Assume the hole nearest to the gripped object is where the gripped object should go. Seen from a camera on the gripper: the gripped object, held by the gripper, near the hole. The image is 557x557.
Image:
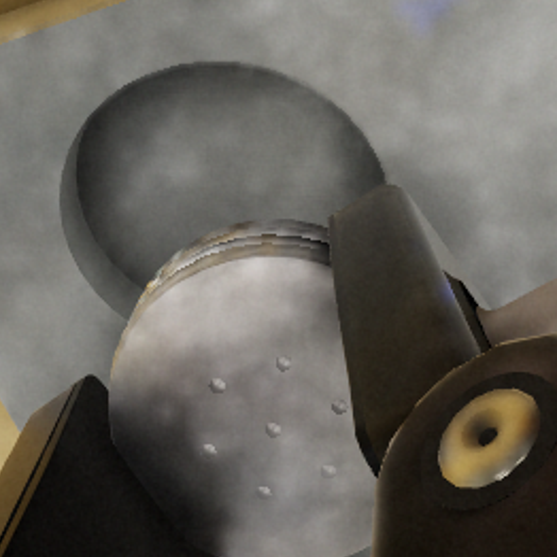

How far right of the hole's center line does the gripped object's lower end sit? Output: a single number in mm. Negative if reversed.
7.8
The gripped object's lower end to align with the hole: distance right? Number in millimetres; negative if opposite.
-7.8
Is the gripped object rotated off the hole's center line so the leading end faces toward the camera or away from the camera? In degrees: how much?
Away, 13 degrees
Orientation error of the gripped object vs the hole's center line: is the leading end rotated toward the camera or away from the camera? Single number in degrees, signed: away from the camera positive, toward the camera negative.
13
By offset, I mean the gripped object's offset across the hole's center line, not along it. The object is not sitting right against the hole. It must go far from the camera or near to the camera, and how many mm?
Near to the camera, by 8.6 mm.
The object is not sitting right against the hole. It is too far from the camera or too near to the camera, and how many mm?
Too far from the camera, by 8.6 mm.
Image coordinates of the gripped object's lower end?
(278, 369)
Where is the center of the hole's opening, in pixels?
(223, 218)
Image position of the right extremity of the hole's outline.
(389, 242)
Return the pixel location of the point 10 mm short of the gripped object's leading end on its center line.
(274, 425)
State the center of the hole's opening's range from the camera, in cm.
9.1 cm
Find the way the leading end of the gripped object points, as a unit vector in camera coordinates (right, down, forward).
[0.06, -0.15, 0.99]
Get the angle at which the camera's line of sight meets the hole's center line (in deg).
31 degrees
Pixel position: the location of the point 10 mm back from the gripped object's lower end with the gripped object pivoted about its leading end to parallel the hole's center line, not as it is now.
(272, 448)
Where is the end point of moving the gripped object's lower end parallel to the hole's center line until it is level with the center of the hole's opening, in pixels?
(283, 294)
